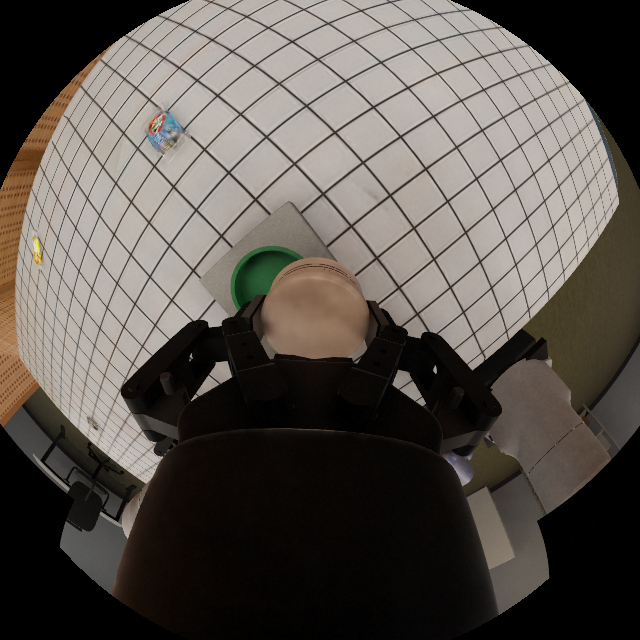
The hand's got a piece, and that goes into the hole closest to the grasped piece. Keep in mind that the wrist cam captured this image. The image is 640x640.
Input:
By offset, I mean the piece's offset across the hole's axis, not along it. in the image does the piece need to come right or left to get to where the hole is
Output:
left
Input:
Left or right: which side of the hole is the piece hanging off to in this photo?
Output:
right
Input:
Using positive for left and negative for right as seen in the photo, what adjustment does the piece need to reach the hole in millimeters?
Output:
+33.1 mm
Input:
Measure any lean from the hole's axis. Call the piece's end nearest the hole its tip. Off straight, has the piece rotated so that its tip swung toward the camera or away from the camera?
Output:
Toward the camera
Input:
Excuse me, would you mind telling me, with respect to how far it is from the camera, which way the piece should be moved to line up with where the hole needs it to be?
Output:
Farther from the camera
